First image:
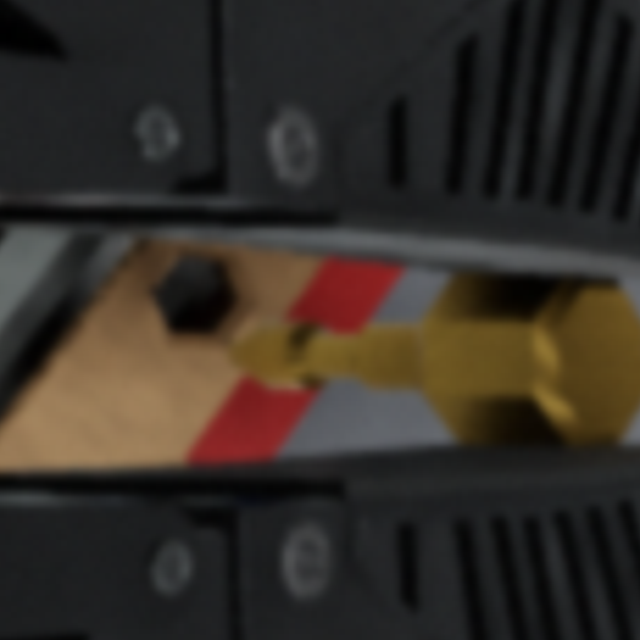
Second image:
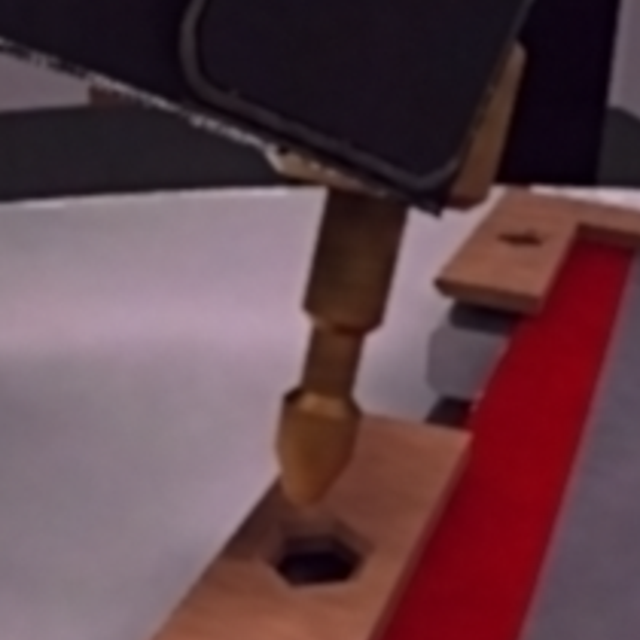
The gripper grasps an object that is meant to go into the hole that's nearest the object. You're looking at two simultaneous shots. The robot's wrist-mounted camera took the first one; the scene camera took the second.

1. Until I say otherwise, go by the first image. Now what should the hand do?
Swing the object's rear end 14° down in the image and 10° towards the camera, pivoting on its leading end. Move the object 3.8 mm up in the image and 0.7 mm away from the camera. Then slide it straight in.
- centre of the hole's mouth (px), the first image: [203, 298]
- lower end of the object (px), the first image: [236, 354]
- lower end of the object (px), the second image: [302, 501]
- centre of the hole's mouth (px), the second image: [315, 551]
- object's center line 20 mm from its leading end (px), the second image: [359, 238]
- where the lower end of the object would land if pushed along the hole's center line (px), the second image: [301, 579]
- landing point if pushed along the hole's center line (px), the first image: [180, 336]

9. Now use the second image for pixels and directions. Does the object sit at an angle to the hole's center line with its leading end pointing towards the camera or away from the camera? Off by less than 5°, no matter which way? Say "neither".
towards

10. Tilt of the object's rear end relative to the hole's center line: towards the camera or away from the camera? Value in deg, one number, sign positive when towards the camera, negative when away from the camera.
-14

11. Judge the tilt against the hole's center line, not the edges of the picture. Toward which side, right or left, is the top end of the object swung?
right

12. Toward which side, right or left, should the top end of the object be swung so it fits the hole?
left
